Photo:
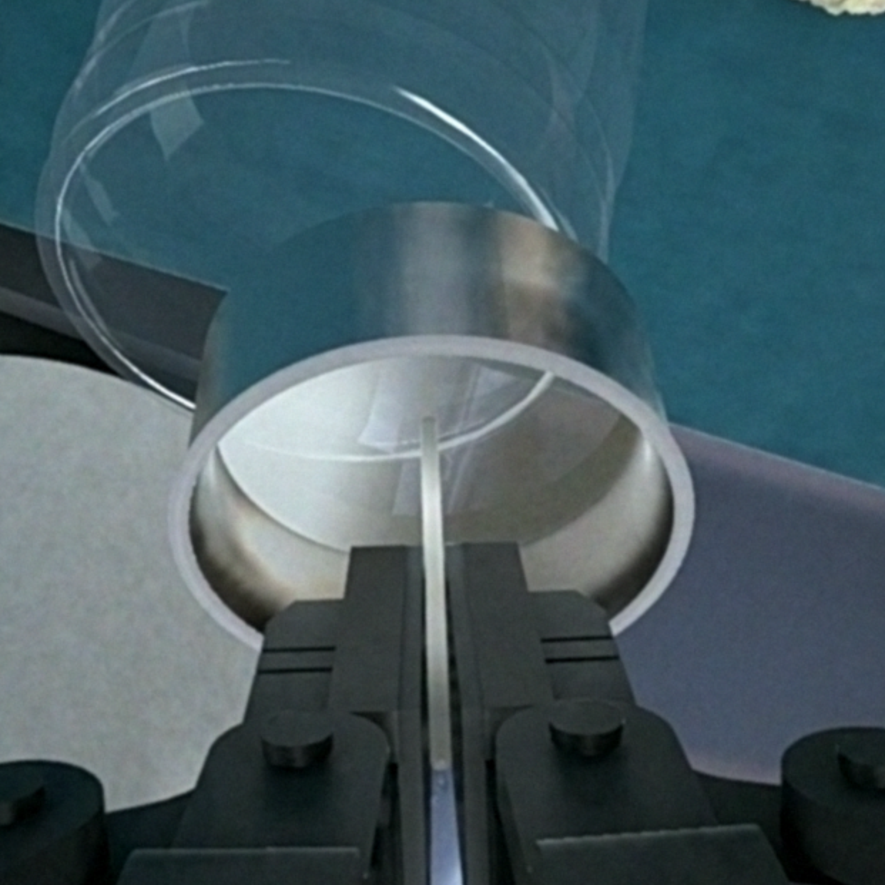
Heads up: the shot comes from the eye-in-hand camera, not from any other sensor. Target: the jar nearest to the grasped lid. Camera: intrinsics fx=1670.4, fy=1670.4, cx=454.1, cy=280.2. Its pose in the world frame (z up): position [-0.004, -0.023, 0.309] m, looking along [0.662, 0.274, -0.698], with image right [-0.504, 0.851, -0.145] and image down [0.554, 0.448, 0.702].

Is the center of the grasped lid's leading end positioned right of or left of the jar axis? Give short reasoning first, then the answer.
Leading end at (426, 377), jar at (308, 287)
Gap along the axis ≈ 7.9 mm
Pushed straight in, it lands at (438, 323)
Its miss has a component of 134.7 px right
Scale that way ≈ 9.15 px/mm
Offset = 134.7 / 9.15 = 14.7 mm
=> right
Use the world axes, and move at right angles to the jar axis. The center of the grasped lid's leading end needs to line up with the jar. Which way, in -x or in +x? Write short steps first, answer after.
Move right ≈ -14.7 mm, along [-0.33, 0.95, 0.00]
Move away from the camera ≈ -0.6 mm, along [0.95, 0.33, 0.00]
x: -14.7 × -0.33 + -0.6 × 0.95 = 4.3 mm
=> +x
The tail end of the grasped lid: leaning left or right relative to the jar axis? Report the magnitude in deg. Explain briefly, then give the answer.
Leading end at (426, 377)
30 mm back along its center line: (435, 601)
If it were straight, that would be at (377, 614)
The difference has a component of 52.0 px right
At about 10.69 px/mm, that's 52.0 / 10.69 = 4.9 mm
Its tail end leans asin(4.9 / 30) = 9° that way, so its leading end points left
=> 9° right
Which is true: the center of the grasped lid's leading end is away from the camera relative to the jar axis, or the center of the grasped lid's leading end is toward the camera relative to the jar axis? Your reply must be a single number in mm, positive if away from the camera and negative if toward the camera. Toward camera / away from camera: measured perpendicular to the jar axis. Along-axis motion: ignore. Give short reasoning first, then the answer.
Leading end at (426, 377), jar at (308, 287)
Gap along the axis ≈ 7.9 mm
Pushed straight in, it lands at (438, 323)
Its miss has a component of 3.8 px away from the camera
Scale that way ≈ 6.21 px/mm
Offset = 3.8 / 6.21 = 0.6 mm
=> 0.6
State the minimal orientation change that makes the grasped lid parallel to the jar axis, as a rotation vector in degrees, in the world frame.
[7, 9, 0]
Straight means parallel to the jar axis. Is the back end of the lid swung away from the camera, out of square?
No
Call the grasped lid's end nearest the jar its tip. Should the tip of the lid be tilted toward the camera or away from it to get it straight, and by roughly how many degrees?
Toward the camera, 7°
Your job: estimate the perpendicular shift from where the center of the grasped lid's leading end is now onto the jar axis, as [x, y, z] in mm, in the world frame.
[4.2, -14.1, 0.0]
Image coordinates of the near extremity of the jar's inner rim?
(346, 100)
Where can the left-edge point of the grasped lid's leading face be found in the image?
(203, 347)
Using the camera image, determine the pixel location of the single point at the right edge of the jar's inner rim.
(550, 347)
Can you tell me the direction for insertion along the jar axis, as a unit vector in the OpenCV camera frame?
[0.14, -0.70, 0.70]
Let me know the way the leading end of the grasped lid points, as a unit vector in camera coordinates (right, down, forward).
[-0.04, -0.65, 0.76]
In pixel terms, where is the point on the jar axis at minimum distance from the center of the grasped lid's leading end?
(293, 339)
